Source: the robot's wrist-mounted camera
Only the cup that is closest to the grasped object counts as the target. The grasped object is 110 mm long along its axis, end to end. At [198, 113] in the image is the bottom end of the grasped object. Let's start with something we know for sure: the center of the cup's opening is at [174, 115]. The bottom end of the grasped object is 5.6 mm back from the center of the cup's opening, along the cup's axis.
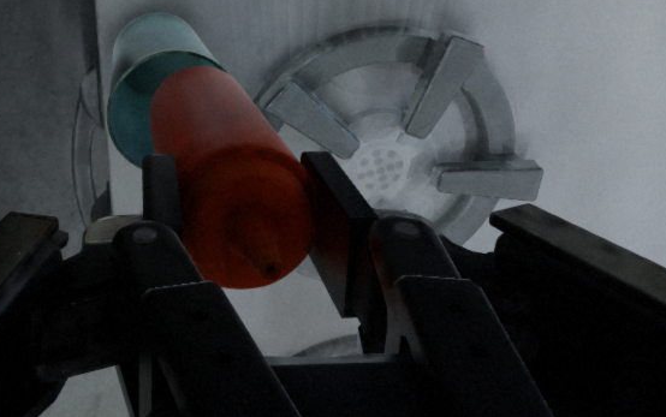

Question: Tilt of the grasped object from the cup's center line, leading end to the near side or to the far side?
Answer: far side

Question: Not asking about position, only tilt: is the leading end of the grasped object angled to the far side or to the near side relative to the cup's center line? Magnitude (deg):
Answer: 7.0 deg to the far side

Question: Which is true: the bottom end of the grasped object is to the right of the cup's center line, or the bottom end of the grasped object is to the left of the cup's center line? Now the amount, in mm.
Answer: 8.2 mm right

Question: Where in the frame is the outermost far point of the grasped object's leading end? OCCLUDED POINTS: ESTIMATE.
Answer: [213, 158]

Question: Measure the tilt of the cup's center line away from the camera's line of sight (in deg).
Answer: 24.3

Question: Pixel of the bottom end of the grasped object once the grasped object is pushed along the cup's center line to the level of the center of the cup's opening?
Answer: [196, 107]

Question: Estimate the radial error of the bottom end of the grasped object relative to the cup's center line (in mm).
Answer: 8.2
